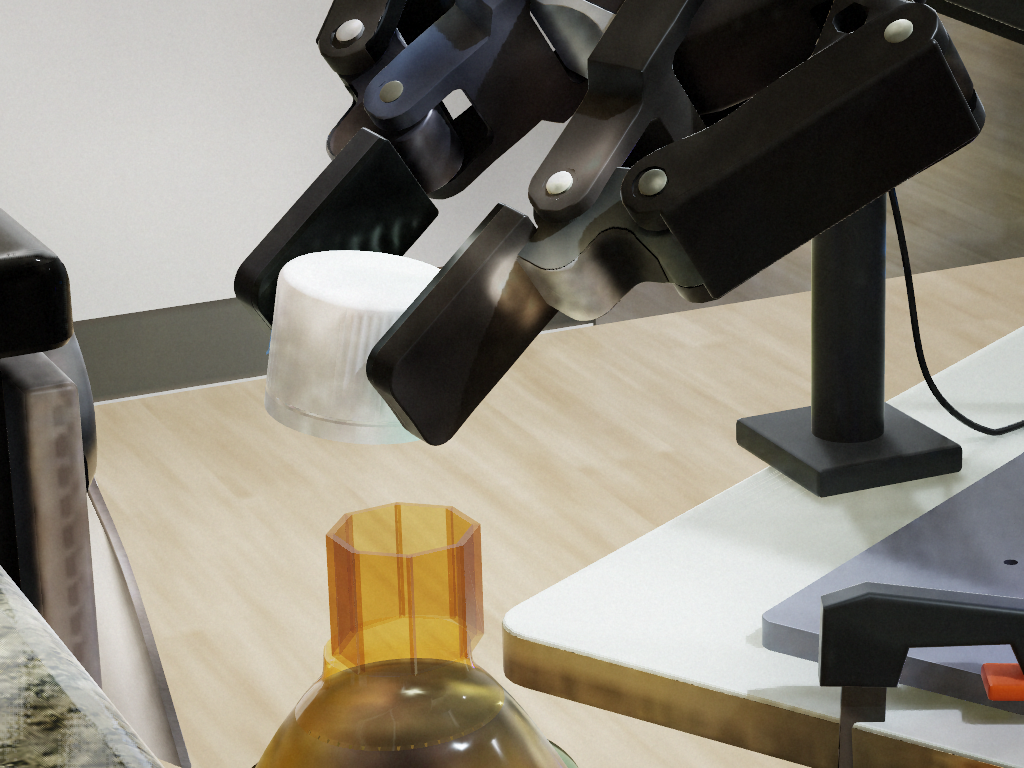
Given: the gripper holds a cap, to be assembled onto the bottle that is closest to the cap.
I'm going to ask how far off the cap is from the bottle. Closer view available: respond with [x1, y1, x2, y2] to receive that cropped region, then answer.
[160, 180, 650, 670]
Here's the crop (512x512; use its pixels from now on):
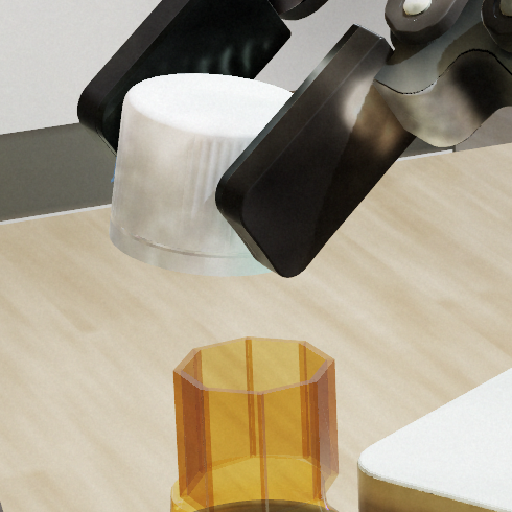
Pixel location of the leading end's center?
(204, 241)
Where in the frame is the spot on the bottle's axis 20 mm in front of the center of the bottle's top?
(249, 251)
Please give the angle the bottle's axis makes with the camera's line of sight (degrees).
69
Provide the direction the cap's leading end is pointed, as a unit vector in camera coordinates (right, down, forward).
[-0.11, 0.93, 0.34]
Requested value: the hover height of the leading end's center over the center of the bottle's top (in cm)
2.14
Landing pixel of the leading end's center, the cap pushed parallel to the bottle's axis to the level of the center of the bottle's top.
(210, 362)
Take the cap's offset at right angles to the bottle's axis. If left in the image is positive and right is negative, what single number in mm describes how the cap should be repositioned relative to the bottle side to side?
-7.2 mm
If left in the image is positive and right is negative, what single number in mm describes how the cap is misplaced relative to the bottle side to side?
+7.2 mm
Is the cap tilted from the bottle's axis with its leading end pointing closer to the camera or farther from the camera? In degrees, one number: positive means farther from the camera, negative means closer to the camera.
2
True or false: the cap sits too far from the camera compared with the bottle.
True
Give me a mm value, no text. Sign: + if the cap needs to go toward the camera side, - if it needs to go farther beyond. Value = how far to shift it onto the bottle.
1.9
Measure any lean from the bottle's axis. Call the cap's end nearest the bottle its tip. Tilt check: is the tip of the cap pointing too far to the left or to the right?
left
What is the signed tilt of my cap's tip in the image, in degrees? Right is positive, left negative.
-8°
